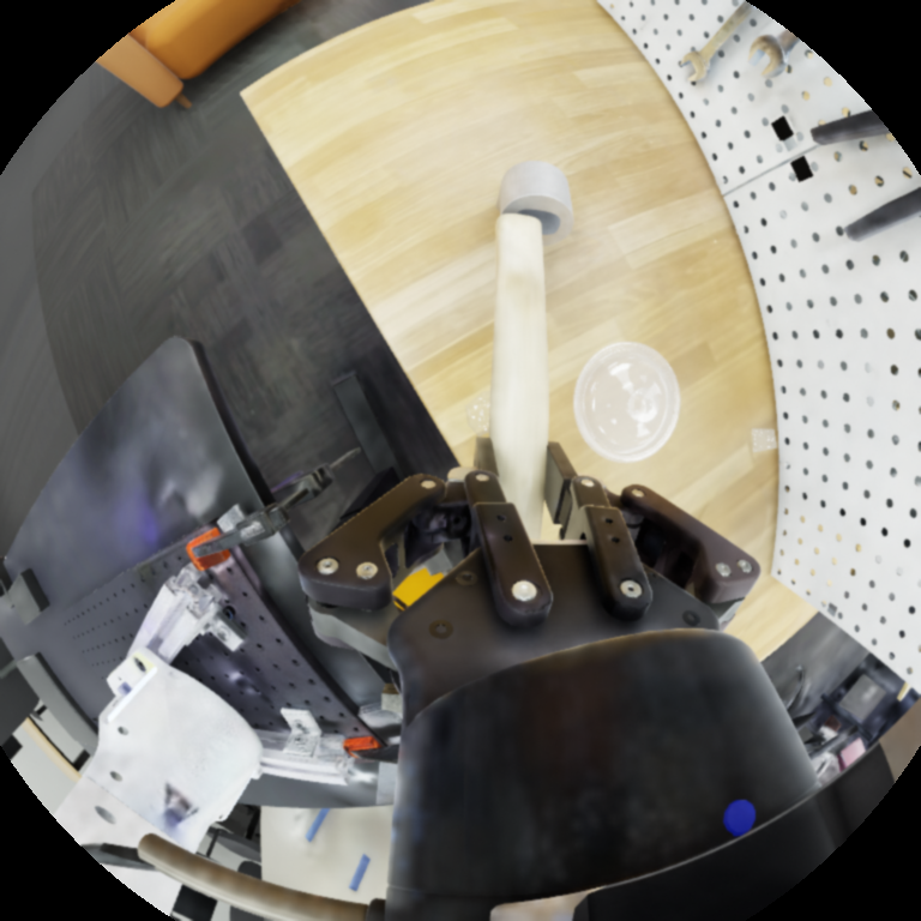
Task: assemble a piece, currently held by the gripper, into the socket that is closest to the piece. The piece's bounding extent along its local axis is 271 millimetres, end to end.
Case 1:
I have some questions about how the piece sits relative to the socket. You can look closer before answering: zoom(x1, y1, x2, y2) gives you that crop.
zoom(420, 180, 610, 370)
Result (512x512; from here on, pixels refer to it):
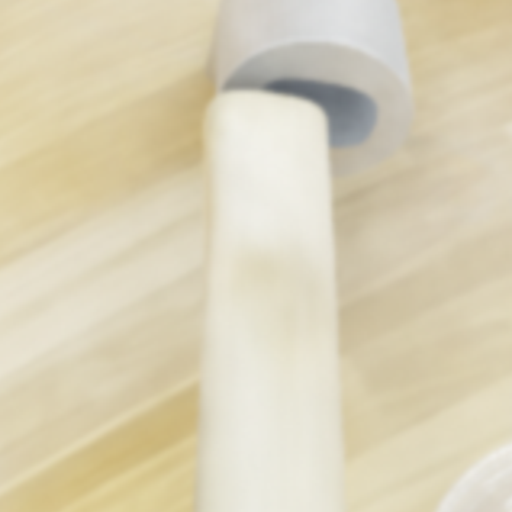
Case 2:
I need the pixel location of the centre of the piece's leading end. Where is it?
x=264, y=118
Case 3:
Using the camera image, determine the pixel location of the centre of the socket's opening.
x=315, y=114
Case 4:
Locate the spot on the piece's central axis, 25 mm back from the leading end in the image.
x=267, y=197
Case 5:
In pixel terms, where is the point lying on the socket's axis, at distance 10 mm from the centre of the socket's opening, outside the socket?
x=316, y=142
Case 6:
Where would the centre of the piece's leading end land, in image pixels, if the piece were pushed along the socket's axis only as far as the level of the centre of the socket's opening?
x=264, y=112
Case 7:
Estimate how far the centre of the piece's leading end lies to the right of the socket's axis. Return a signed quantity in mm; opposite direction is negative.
-11.5
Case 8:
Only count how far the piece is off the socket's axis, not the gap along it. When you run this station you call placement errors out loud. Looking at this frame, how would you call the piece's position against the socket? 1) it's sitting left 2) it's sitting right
1
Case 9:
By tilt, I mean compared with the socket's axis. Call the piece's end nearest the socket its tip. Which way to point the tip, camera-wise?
Away from the camera.
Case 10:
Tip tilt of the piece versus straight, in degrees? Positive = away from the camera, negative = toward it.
-3°
